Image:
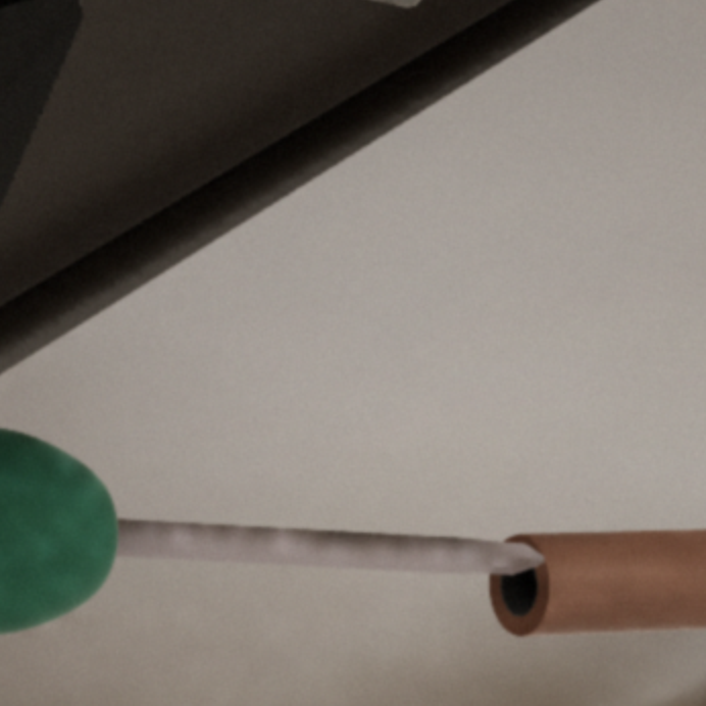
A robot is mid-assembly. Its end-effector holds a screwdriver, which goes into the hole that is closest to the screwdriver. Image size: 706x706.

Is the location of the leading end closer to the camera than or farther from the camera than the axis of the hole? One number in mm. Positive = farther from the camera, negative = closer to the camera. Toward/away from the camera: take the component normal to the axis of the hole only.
-8.3

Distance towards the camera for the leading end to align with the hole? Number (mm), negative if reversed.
-8.3

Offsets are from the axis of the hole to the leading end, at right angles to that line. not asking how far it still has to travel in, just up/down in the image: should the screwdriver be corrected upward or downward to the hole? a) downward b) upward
a

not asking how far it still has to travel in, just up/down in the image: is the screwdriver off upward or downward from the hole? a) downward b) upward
b

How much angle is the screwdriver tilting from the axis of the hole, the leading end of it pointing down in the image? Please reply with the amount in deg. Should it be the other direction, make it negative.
+3

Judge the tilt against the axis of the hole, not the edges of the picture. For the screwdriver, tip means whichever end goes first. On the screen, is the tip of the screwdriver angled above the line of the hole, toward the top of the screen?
No

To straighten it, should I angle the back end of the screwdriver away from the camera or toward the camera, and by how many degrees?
Away from the camera, 2 degrees

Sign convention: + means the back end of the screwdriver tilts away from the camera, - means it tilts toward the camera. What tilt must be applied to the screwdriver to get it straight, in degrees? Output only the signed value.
+2
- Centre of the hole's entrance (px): x=519, y=585
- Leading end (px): x=542, y=560
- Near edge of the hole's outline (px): x=536, y=584
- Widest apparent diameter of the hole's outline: 58 px
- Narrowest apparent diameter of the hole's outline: 34 px
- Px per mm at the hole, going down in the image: 7.2
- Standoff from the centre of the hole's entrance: 2.0 mm
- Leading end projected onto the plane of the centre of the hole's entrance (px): x=554, y=560
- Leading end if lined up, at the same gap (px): x=507, y=585
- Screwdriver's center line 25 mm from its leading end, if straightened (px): x=394, y=564
